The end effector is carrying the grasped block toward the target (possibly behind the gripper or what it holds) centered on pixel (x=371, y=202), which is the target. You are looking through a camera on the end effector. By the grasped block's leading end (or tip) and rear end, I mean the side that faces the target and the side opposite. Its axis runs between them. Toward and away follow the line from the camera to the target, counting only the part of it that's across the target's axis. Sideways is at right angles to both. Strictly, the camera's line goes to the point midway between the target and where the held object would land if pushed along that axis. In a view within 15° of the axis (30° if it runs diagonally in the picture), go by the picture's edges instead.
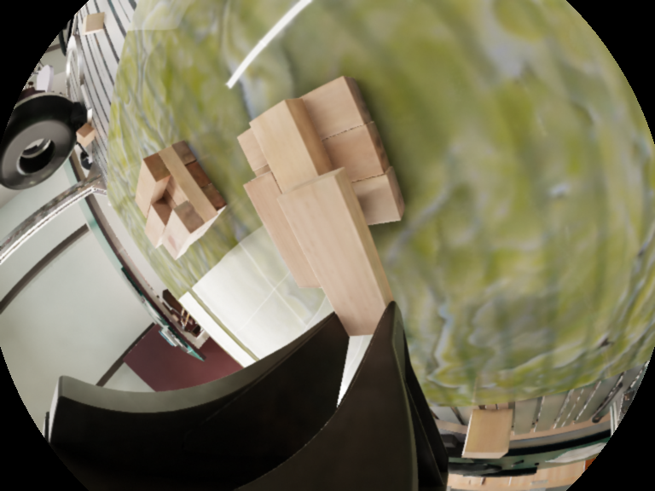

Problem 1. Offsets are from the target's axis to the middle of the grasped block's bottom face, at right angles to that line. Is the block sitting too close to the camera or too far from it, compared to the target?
Too far
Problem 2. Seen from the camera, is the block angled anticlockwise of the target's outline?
Yes
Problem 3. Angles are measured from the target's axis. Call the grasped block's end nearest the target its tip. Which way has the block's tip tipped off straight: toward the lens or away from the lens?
Away from the lens, by 9°.
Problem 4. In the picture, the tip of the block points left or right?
left
